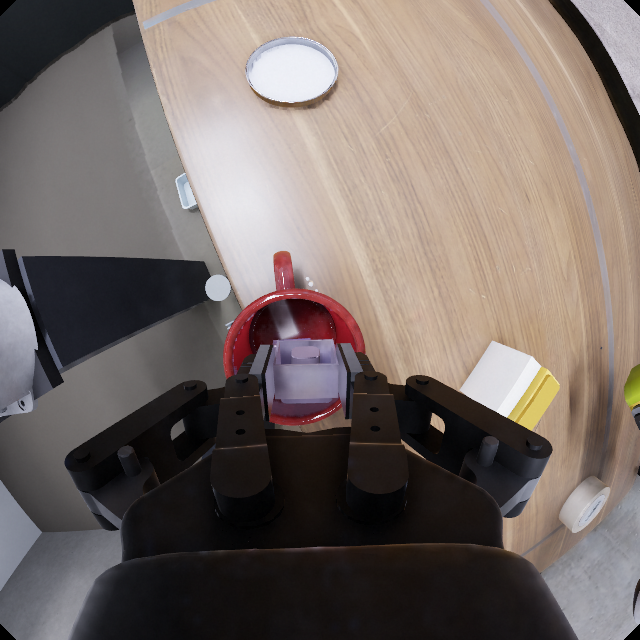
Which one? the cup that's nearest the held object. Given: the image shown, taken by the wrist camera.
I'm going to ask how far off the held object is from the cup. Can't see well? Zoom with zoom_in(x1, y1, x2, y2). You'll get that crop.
zoom_in(140, 210, 440, 510)
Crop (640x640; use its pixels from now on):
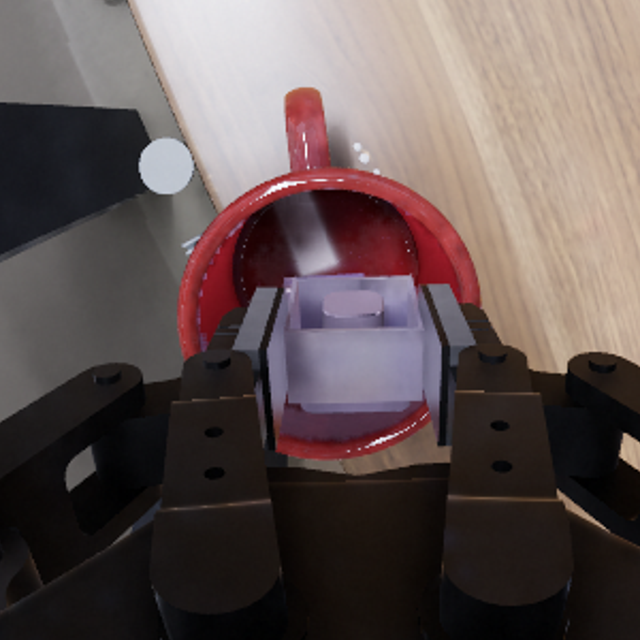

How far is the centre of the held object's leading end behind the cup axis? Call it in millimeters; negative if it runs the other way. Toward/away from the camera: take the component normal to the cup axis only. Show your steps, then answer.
Leading end at (353, 309), cup at (330, 325)
Gap along the axis ≈ 14.7 mm
Pushed straight in, it lands at (350, 295)
Its miss has a component of 26.7 px toward the viewer
Scale that way ≈ 3.24 px/mm
Offset = 26.7 / 3.24 = 8.2 mm
=> -8.2

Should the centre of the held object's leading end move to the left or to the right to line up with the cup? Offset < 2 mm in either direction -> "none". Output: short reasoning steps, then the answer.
Leading end at (353, 309), cup at (330, 325)
Gap along the axis ≈ 14.7 mm
Pushed straight in, it lands at (350, 295)
Its miss has a component of 23.5 px to the right
Scale that way ≈ 3.38 px/mm
Offset = 23.5 / 3.38 = 7.0 mm
=> Left

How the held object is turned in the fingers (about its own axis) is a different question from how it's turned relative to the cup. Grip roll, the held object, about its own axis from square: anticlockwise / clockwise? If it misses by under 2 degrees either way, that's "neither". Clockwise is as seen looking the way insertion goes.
neither

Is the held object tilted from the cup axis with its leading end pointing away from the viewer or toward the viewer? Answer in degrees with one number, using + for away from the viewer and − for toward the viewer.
-8

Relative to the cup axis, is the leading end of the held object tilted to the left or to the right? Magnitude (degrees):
Right, 4 degrees

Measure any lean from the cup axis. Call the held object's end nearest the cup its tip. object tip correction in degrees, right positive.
-4

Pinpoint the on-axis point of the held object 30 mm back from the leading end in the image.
(354, 364)

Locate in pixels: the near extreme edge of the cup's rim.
(310, 187)

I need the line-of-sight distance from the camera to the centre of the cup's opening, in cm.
19.4 cm

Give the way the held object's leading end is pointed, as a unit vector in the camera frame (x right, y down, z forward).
[-0.05, -0.31, 0.95]

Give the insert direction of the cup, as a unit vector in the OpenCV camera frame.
[-0.11, -0.17, 0.98]

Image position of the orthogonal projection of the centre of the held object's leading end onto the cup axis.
(332, 341)

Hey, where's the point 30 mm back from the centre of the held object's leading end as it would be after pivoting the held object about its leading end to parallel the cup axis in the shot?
(361, 346)
